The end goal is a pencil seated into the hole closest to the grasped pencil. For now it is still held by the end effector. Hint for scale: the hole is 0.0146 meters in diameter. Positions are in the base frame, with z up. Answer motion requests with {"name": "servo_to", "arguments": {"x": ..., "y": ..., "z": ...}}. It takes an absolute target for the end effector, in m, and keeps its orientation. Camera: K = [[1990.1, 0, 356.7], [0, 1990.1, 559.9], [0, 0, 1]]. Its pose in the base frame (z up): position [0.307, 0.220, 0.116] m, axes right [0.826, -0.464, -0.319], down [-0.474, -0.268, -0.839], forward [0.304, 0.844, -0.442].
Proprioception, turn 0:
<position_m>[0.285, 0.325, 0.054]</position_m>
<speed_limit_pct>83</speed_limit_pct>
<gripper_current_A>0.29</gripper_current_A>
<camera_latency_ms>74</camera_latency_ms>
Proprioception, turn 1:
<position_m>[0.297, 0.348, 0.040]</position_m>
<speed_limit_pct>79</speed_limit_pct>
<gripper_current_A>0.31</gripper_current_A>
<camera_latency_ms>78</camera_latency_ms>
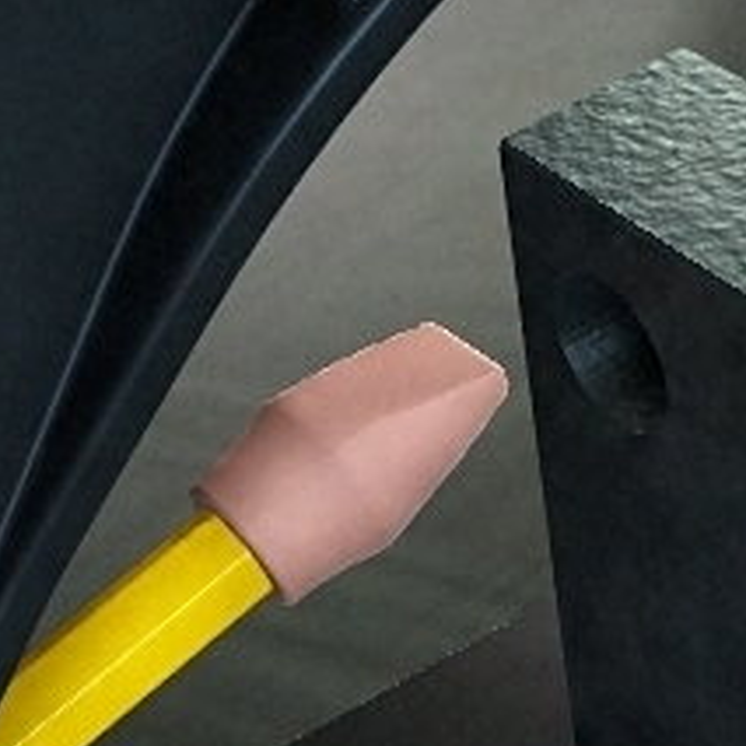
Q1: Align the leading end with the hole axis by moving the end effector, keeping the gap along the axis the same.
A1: {"name": "servo_to", "arguments": {"x": 0.297, "y": 0.353, "z": 0.032}}
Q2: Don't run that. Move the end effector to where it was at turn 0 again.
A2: {"name": "servo_to", "arguments": {"x": 0.285, "y": 0.325, "z": 0.054}}
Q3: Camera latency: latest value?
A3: 78 ms
